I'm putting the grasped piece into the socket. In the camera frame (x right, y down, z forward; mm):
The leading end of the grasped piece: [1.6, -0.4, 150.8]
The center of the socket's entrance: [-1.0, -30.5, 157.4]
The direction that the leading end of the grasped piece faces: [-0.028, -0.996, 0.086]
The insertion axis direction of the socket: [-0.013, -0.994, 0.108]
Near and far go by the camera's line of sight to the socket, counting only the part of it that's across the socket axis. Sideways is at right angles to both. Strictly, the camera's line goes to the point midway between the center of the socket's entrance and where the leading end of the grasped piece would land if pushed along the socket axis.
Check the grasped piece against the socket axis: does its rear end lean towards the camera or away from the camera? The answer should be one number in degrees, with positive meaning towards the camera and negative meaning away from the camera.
-1
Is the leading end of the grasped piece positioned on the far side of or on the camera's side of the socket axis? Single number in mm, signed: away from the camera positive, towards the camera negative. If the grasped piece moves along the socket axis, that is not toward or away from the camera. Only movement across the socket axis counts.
-3.3
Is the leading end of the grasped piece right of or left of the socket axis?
Right
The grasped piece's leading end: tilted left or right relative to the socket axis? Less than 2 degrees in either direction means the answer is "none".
none
